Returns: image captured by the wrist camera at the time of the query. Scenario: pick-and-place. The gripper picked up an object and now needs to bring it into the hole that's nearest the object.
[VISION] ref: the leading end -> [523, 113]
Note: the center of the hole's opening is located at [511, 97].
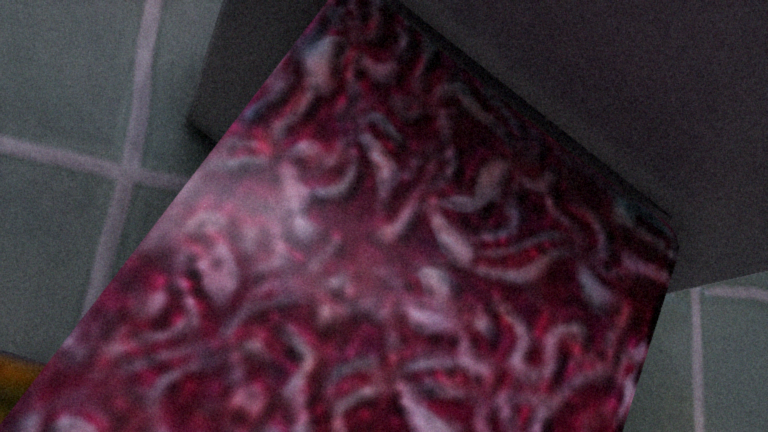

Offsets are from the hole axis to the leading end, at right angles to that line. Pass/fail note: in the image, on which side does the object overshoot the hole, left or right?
Right

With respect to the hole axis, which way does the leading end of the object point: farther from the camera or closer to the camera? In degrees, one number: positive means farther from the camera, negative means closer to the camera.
1

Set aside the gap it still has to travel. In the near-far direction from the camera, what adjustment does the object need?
Move it farther from the camera.

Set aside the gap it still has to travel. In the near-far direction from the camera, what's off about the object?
It's too near the camera.
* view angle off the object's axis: 50°
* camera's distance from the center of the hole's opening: 9.5 cm
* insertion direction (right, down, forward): [0.46, -0.77, 0.44]
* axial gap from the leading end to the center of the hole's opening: 3.0 mm
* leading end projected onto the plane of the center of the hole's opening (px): [531, 97]
